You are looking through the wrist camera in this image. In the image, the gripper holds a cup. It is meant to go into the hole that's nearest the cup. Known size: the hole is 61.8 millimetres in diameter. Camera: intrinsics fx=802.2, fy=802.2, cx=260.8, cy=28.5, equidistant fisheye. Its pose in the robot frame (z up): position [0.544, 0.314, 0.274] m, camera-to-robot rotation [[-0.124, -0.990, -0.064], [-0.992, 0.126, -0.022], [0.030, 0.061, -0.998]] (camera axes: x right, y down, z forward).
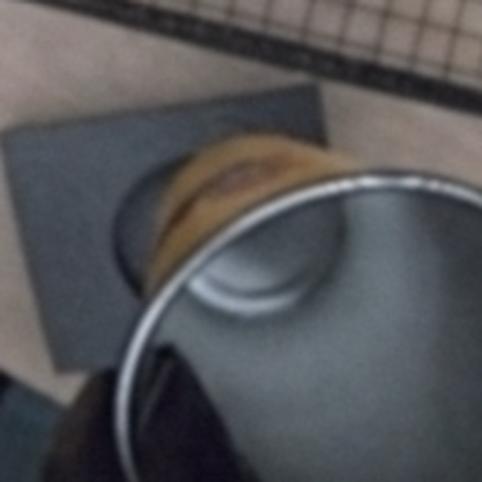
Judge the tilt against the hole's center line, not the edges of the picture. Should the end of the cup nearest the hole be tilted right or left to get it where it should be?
right
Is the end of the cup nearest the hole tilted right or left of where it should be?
left
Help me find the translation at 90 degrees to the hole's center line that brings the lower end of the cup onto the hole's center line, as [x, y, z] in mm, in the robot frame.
[-10.5, 18.2, 0.0]
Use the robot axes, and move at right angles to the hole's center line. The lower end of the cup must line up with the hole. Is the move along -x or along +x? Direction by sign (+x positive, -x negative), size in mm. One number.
-10.5
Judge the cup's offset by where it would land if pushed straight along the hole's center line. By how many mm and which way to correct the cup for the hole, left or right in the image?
16.2 mm left
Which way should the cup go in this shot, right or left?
It should go left.
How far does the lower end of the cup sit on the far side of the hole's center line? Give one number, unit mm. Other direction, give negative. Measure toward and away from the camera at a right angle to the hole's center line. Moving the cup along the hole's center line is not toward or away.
-13.3
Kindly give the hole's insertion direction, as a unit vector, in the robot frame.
[0.00, 0.00, -1.00]
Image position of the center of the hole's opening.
(204, 243)
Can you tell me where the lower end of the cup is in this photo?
(256, 230)
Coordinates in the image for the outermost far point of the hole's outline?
(202, 327)
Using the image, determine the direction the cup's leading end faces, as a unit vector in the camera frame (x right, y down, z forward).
[-0.17, -0.04, 0.98]
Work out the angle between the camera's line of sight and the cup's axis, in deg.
19
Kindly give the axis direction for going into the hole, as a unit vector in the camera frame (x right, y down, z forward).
[-0.03, -0.06, 1.00]
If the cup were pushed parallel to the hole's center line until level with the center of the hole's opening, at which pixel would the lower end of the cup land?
(254, 207)
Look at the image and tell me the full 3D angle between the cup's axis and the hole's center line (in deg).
8
